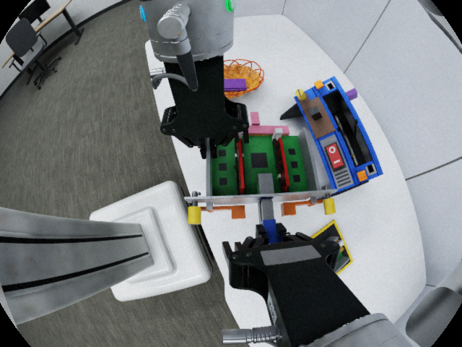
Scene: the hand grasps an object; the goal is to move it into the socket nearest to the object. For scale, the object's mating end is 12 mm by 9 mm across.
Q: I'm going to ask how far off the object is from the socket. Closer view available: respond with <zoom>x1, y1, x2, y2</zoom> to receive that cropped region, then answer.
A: <zoom>210, 160, 310, 260</zoom>
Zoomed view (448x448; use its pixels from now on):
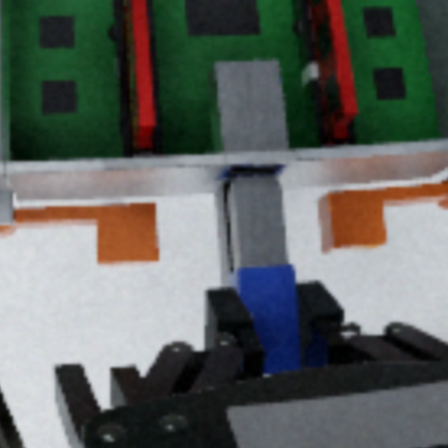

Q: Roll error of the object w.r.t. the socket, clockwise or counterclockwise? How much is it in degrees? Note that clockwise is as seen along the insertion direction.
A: Can't tell exactly from this view: somewhere between 15° clockwise and 17° counterclockwise. I'd look again from closer, or from another side.

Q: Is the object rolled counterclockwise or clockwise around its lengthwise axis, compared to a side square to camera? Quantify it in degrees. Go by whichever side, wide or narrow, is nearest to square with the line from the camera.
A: Hard to tell from this view: somewhere between 19° clockwise and 14° counterclockwise. I'd look again from closer, or from another side.

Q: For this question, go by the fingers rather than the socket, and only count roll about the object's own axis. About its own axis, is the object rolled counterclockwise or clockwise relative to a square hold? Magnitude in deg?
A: Unclear from this view: probably between 28° clockwise and 4° counterclockwise. I'd look again from closer, or from another side.

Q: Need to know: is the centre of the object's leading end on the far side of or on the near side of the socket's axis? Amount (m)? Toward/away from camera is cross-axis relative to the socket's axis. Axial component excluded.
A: Unclear from this view: probably between 0.009 m to the near side and 0.009 m to the far side. I'd look again from closer, or from another side.
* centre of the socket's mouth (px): [253, 171]
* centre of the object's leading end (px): [253, 178]
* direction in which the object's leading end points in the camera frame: [-0.04, -0.93, 0.37]
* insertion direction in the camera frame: [-0.04, -0.94, 0.35]
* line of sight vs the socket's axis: 78°
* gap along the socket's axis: 0.003 m
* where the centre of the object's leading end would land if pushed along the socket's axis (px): [252, 168]
